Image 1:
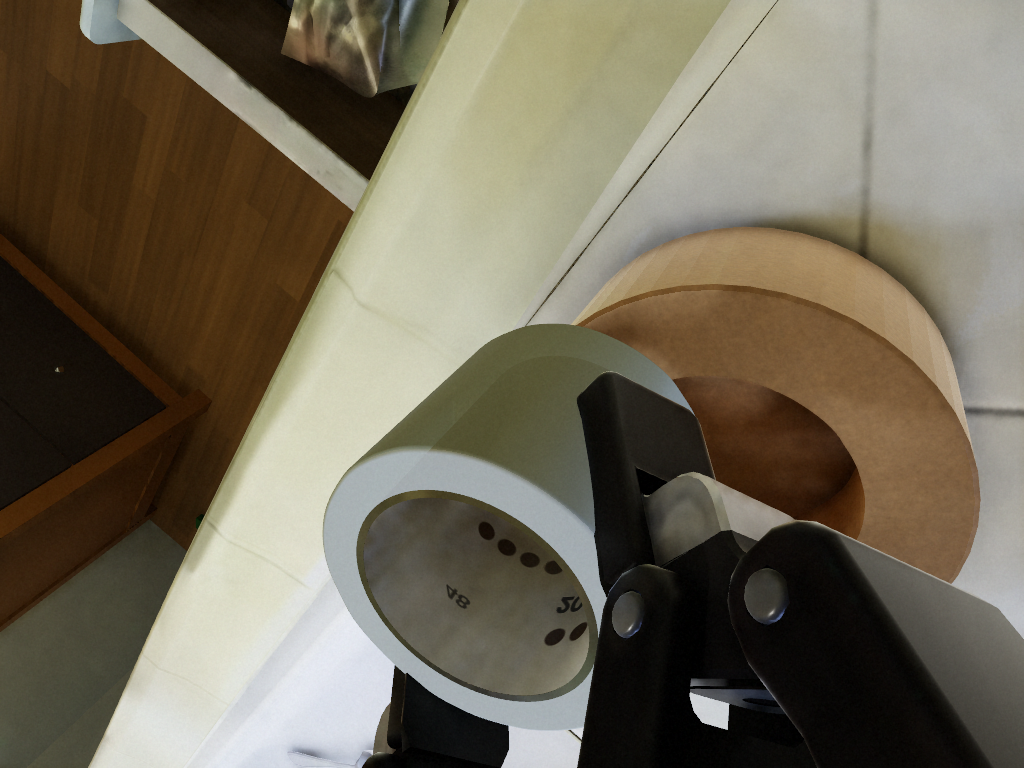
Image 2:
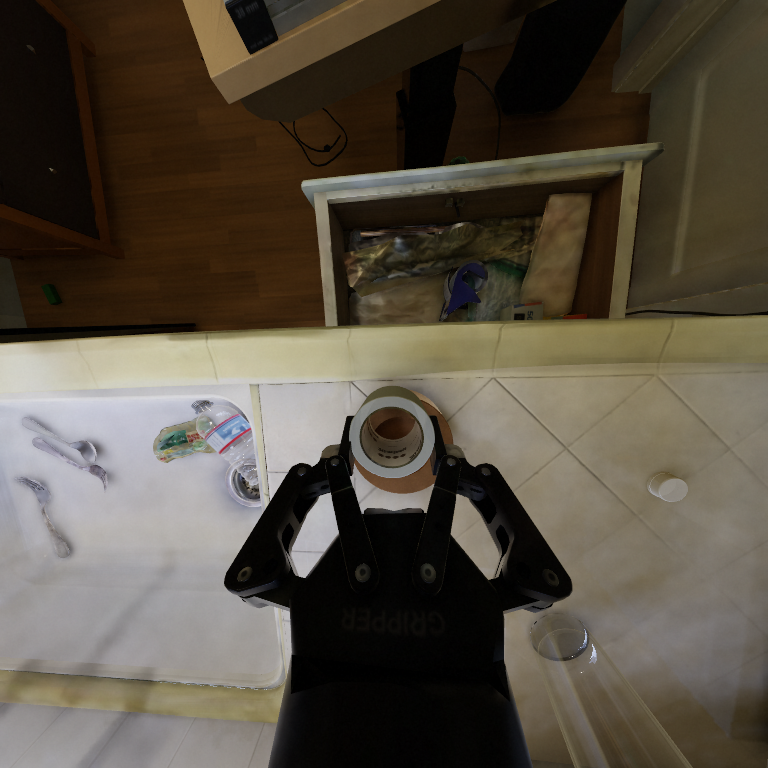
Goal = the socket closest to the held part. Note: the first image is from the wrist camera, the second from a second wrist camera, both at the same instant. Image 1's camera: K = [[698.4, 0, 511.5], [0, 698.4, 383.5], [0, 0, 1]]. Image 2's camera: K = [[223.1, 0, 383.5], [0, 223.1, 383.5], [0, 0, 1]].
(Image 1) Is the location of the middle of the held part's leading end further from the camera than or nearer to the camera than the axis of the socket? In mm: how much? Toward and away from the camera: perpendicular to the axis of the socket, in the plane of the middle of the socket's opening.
Nearer, 5 mm
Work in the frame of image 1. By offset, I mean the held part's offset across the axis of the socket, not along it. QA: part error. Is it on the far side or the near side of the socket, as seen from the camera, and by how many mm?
Near side, 5 mm
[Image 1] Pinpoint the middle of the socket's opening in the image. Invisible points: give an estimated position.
(716, 494)
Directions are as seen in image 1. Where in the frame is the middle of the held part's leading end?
(570, 446)
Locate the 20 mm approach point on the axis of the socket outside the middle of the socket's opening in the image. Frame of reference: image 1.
(699, 553)
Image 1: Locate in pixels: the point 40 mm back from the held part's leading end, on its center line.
(490, 570)
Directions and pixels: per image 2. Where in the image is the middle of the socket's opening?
(401, 446)
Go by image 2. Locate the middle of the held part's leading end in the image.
(392, 417)
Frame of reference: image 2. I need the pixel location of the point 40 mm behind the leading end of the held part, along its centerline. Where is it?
(391, 434)
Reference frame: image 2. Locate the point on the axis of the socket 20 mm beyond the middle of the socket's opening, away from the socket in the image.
(401, 456)
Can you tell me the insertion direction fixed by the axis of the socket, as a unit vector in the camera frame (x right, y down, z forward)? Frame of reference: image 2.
[0.07, -0.14, 0.99]
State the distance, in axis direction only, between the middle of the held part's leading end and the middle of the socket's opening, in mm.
12 mm
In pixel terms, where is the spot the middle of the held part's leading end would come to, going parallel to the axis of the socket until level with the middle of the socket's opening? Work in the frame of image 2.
(392, 414)
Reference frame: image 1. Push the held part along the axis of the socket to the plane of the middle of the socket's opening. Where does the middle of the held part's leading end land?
(588, 418)
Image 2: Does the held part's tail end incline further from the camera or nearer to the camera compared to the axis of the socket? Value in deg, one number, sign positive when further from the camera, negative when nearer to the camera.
-1
